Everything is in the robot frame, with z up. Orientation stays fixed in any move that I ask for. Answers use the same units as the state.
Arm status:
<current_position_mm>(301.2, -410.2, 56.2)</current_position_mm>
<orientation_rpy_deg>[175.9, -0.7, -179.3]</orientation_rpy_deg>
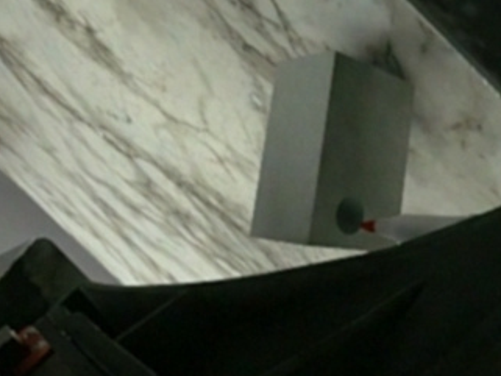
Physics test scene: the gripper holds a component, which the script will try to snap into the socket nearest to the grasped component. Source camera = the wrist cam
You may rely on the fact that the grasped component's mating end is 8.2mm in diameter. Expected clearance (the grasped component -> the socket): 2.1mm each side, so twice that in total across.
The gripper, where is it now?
(301.2, -410.2, 56.2)
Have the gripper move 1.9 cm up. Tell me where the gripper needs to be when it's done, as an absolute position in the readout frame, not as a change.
(301.2, -410.2, 75.2)
